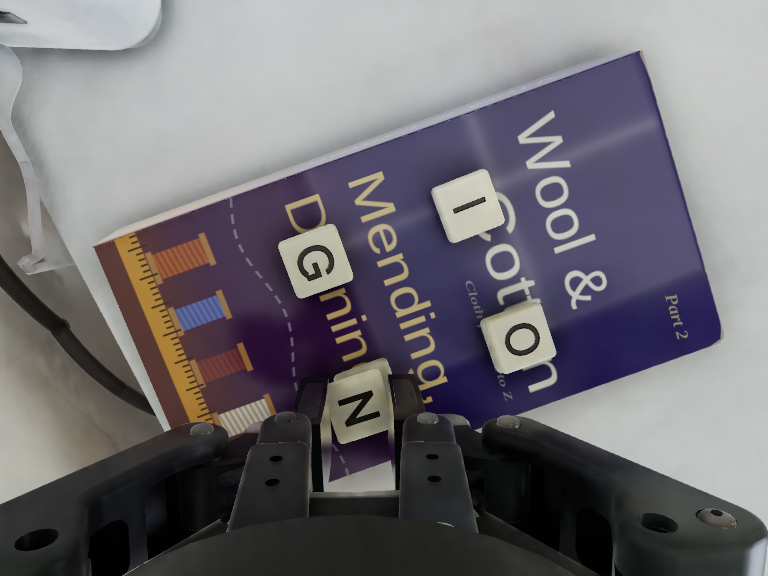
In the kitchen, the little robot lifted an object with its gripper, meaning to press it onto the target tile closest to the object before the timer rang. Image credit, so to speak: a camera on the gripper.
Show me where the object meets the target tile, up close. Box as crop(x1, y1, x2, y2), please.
crop(290, 340, 430, 480)
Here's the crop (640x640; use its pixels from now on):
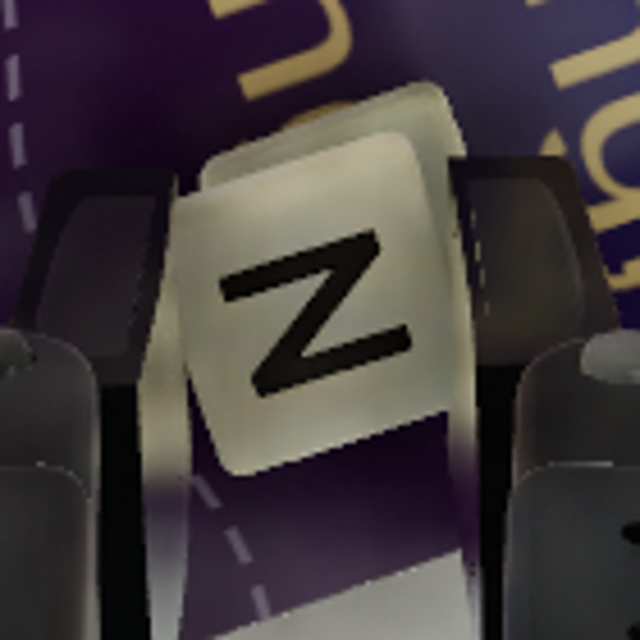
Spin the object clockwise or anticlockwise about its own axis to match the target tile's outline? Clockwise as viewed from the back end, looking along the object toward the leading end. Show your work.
Across its leading end, its midline runs from [184, 336] to [447, 250]
Matched to the target tile, that would run from [186, 341] to [446, 245]
So it's rolled about 2° clockwise
So: anticlockwise
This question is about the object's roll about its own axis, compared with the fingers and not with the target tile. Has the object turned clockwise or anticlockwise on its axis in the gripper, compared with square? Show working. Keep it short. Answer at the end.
Across its leading end, its midline runs from [184, 336] to [447, 250]
Square in the fingers, that would run from [176, 296] to [454, 290]
So it's rolled about 18° anticlockwise
So: anticlockwise
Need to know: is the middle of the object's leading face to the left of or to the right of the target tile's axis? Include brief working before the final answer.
Leading end at [316, 293], target tile at [361, 253]
Gap along the axis ≈ 10.0 mm
Pushed straight on, it lands at [316, 248]
Its miss has a component of 45.2 px to the left
Scale that way ≈ 13.69 px/mm
Offset = 45.2 / 13.69 = 3.3 mm
So: left
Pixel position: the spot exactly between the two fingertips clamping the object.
[321, 312]
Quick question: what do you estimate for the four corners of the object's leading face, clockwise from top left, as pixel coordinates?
[139, 209], [405, 122], [490, 376], [228, 461]
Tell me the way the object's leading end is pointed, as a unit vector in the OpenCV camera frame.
[-0.04, -0.14, 0.99]
